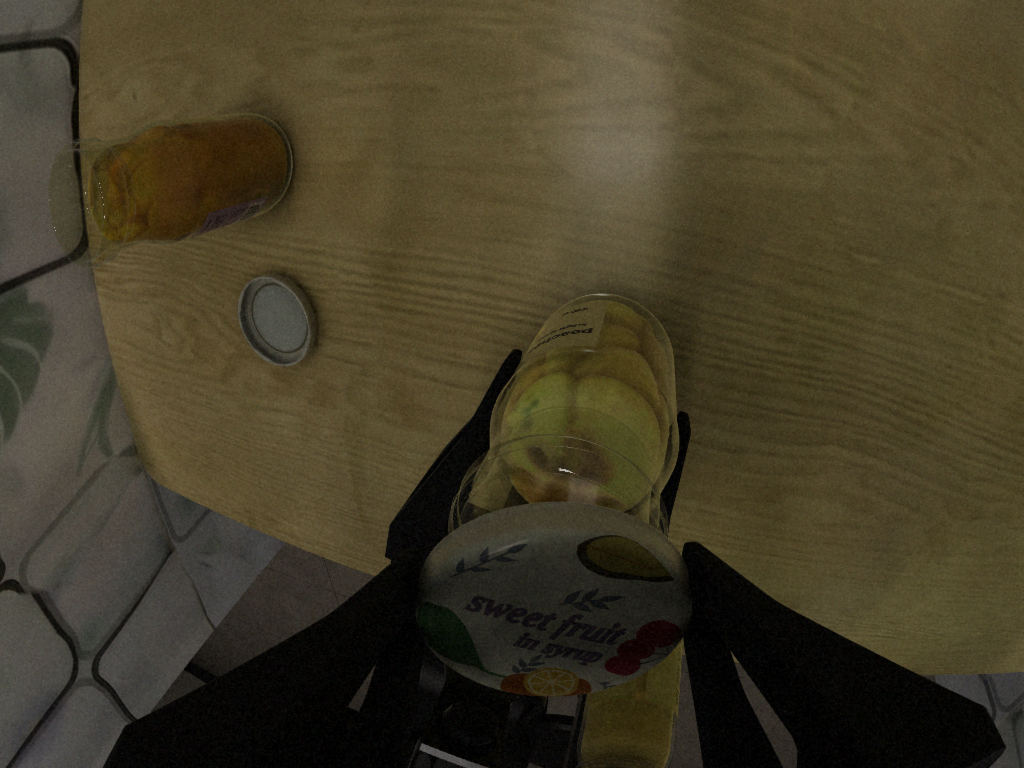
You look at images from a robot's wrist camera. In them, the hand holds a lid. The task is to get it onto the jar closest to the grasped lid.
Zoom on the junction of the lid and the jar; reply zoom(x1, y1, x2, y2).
zoom(340, 328, 780, 768)
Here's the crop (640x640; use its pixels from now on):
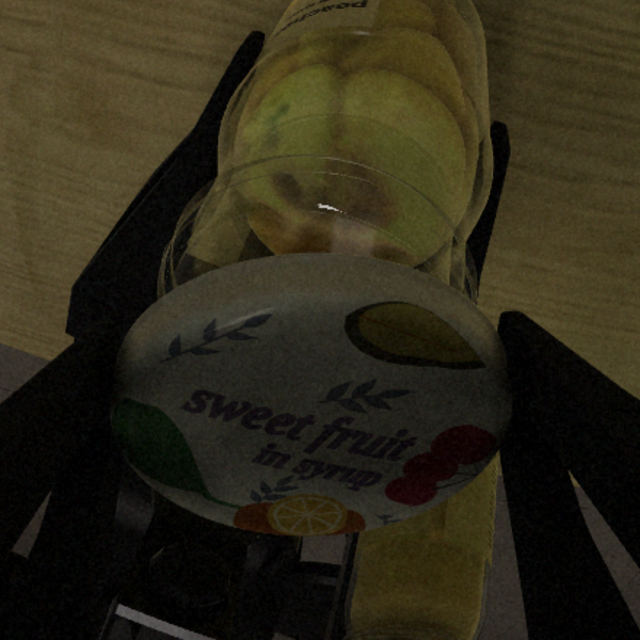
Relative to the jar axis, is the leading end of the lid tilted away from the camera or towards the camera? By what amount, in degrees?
3° away
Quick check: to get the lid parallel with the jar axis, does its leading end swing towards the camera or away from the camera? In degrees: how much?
3° towards
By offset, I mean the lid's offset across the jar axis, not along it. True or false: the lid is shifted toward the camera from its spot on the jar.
True
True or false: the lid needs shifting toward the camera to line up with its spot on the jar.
False
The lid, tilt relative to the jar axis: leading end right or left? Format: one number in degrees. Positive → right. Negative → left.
-12
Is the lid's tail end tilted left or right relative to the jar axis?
right
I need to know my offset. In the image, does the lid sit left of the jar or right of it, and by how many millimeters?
Right of it, 3 mm
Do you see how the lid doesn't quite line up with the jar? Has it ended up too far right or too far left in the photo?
It's ended up too far right.
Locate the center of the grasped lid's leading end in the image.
(311, 399)
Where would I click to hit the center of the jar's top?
(307, 330)
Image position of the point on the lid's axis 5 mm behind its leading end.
(311, 425)
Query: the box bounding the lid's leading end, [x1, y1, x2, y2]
[114, 250, 506, 500]
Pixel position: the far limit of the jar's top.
(283, 420)
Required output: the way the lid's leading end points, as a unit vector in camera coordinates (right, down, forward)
[0.05, -0.44, 0.90]
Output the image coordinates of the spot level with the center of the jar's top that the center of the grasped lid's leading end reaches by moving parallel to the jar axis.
(329, 331)
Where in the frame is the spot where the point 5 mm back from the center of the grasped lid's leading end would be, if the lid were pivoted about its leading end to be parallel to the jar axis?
(304, 425)
